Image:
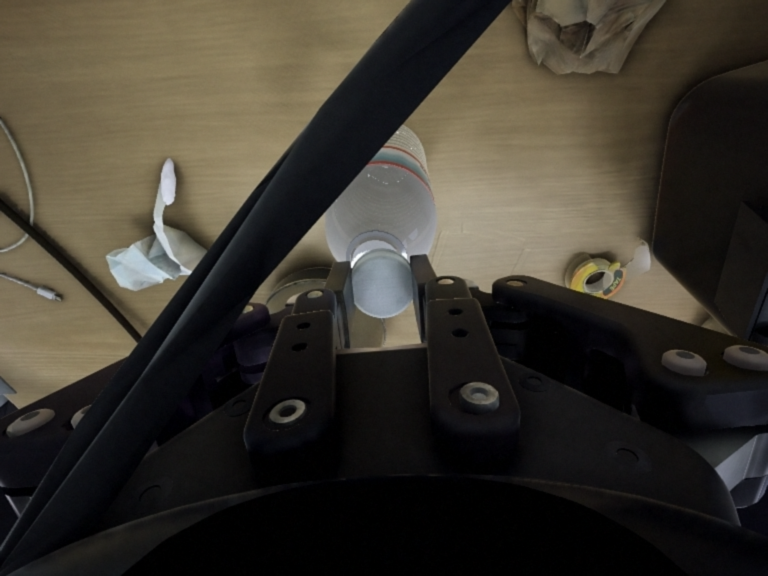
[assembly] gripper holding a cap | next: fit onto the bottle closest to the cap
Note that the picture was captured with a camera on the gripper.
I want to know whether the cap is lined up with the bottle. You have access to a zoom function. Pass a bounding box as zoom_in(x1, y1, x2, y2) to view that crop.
zoom_in(320, 220, 440, 340)
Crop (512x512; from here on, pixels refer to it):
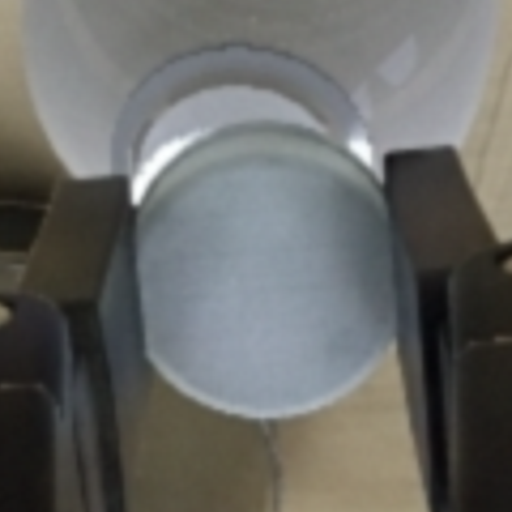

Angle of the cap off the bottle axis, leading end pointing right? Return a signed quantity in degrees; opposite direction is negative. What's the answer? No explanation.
-2

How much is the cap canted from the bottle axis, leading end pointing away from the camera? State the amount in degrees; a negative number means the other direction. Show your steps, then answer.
If it were straight, the cap would be seen about 33° from end-on
It's seen about 18° from end-on
Its rear end leans 33 - 18 = 15° towards the camera, so its leading end points away from the camera
So: 15

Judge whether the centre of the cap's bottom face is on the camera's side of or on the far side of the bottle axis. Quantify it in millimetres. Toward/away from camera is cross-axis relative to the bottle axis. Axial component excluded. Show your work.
Leading end at (265, 254), bottle at (234, 220)
Gap along the axis ≈ 5.3 mm
Pushed straight on, it lands at (267, 226)
Its miss has a component of 3.0 px away from the camera
Scale that way ≈ 8.05 px/mm
Offset = 3.0 / 8.05 = 0.4 mm
So: far side, 0.4 mm
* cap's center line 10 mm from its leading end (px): (266, 287)
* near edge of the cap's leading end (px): (278, 120)
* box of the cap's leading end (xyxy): [127, 119, 402, 381]
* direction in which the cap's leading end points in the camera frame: [-0.02, -0.34, 0.94]
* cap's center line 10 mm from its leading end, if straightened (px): (260, 311)
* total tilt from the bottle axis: 15 degrees
